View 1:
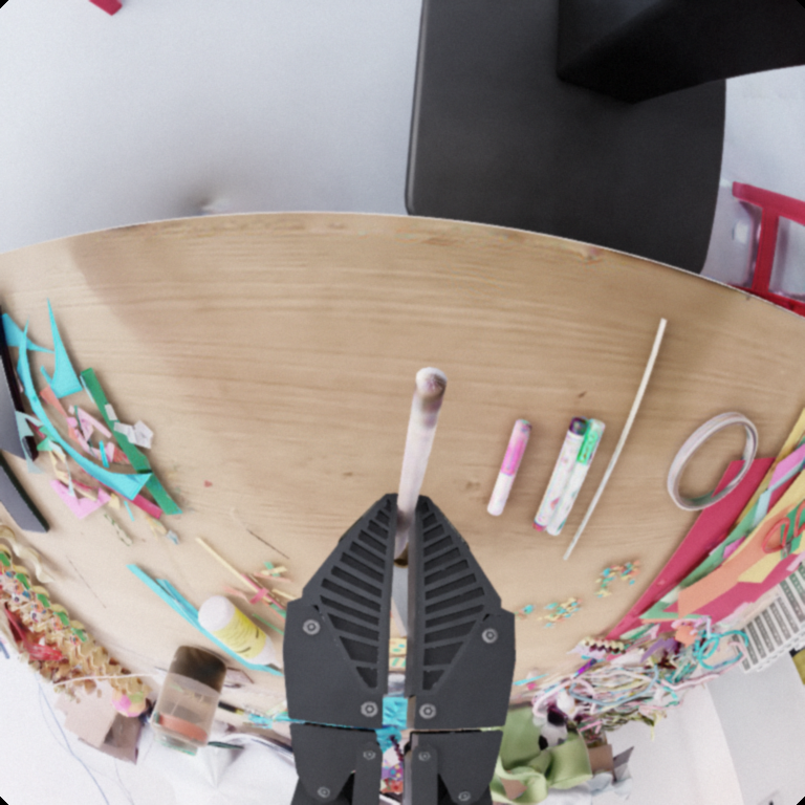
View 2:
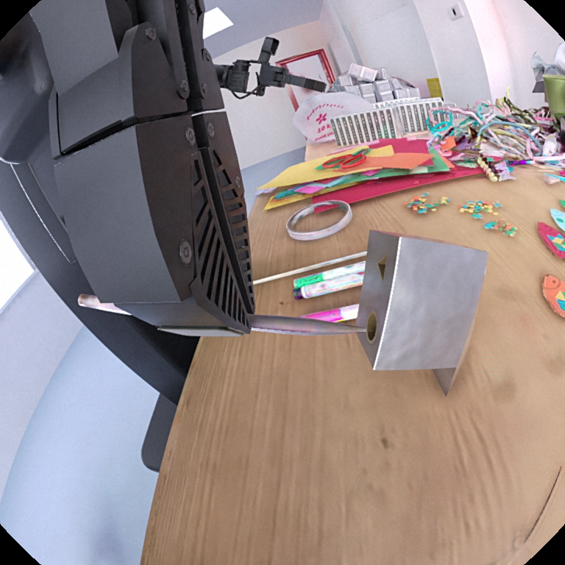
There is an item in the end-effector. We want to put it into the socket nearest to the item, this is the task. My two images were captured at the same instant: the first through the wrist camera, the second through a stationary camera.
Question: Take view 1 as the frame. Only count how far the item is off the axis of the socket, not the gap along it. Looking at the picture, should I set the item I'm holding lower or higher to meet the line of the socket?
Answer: higher
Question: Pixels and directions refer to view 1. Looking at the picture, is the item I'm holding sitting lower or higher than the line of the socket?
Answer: lower
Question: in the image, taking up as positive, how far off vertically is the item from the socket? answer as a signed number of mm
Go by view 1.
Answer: -2 mm
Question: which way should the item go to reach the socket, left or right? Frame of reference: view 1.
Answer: right
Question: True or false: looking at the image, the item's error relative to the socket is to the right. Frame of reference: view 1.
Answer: False
